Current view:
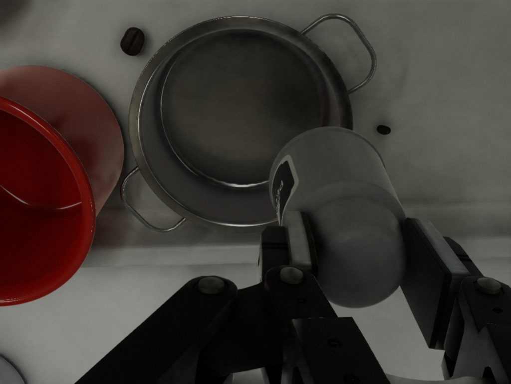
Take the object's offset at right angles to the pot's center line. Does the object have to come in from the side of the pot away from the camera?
Yes
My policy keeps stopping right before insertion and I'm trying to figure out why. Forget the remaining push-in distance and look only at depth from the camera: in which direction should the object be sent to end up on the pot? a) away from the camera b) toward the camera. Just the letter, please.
b
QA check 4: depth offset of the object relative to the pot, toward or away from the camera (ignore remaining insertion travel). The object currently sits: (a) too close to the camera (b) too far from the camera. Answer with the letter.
b
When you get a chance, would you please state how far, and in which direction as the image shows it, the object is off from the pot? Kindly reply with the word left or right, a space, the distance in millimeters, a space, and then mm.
right 32 mm
